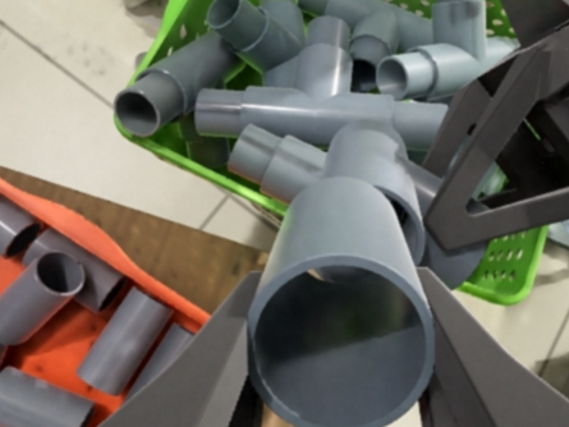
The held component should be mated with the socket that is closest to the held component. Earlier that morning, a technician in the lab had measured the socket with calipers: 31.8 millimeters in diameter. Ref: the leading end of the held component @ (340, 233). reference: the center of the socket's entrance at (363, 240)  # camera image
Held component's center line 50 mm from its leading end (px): (339, 328)
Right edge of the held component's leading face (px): (399, 238)
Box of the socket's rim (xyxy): [311, 191, 416, 288]
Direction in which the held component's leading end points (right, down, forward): [0.01, -0.12, 0.99]

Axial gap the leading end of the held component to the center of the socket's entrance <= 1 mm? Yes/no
No
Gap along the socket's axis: 25 mm
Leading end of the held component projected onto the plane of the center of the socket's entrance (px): (345, 200)

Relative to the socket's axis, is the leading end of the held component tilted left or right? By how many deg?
Left, 3°

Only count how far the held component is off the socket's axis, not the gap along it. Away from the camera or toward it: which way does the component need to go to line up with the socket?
away

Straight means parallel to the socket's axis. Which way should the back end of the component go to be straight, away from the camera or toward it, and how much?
Away from the camera, 6 degrees.

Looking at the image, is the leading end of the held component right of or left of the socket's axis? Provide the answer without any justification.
Left
